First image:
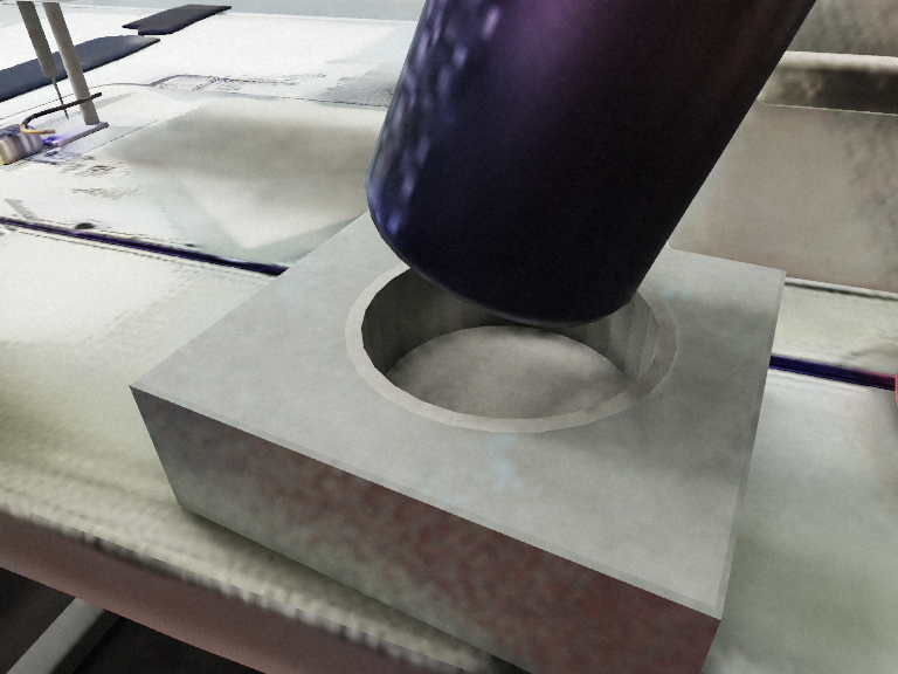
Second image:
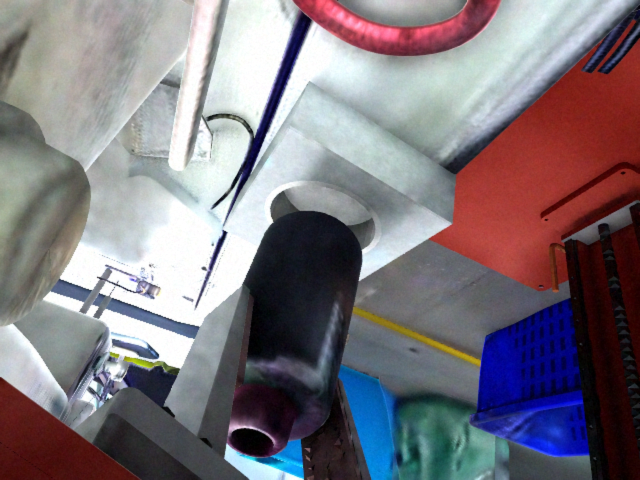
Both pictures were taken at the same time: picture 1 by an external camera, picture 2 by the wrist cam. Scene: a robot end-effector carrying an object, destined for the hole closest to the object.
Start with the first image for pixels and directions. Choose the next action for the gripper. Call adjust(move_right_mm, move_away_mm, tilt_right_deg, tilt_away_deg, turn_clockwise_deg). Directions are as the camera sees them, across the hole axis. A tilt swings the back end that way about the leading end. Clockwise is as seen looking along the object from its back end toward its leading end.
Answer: adjust(2.5, -0.5, -22, 2, 0)
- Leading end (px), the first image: (497, 237)
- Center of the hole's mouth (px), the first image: (507, 317)
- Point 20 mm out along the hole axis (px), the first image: (510, 228)
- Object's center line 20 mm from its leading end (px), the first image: (542, 141)
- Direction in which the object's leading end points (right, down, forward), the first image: [-0.35, 0.72, 0.60]
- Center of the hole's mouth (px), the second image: (321, 223)
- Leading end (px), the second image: (312, 251)
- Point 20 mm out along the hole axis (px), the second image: (312, 252)
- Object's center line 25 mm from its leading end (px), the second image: (303, 280)
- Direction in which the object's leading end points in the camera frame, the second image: [0.16, -0.53, 0.83]
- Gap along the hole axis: 0.0179 m
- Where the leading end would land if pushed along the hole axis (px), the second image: (320, 225)
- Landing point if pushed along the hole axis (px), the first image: (495, 316)
